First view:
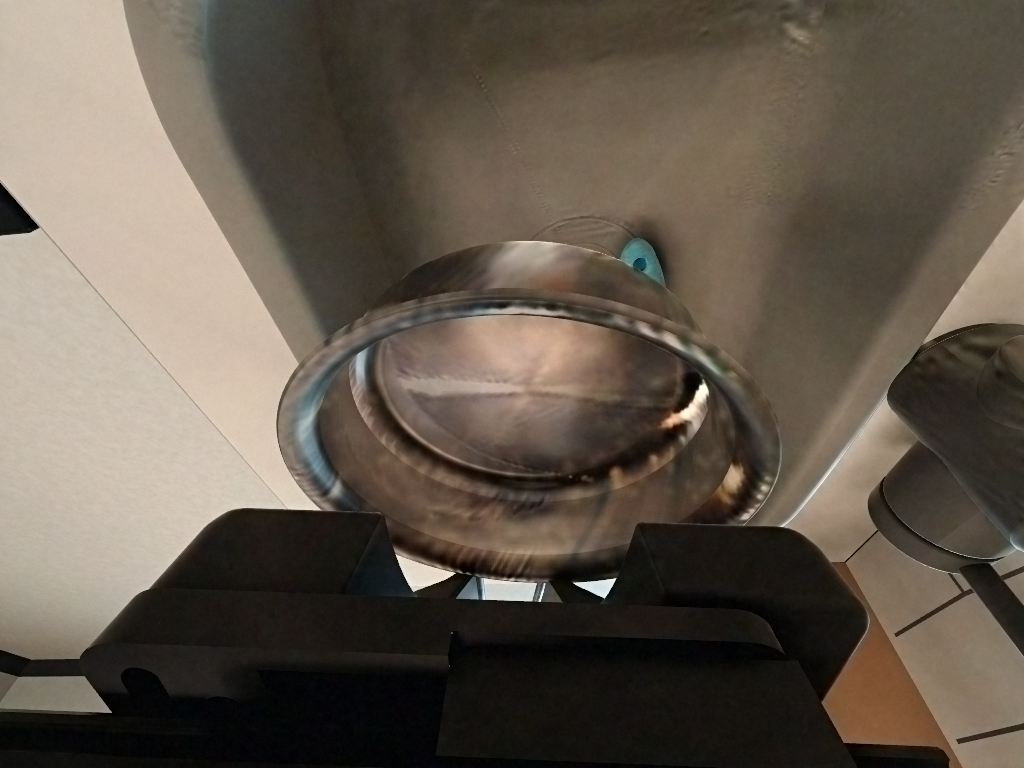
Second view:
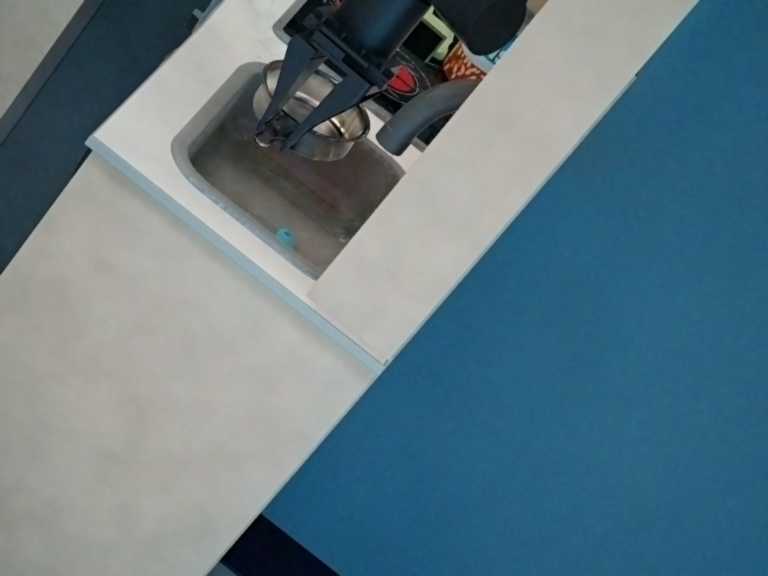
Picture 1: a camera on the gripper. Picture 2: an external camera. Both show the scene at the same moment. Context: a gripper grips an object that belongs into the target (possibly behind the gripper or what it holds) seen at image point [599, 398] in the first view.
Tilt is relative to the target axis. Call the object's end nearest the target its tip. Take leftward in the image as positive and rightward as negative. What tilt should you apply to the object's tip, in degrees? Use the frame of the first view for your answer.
5°
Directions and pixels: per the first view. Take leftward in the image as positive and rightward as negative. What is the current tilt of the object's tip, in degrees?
-5°
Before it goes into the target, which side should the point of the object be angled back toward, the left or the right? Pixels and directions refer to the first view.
It should be angled back toward the left.
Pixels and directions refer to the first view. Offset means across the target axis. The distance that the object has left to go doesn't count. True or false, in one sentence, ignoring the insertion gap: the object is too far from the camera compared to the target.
False, it is not too far from the camera.
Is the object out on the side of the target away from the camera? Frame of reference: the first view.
No
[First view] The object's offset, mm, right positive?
-20.6 mm
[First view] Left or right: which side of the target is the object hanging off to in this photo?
left
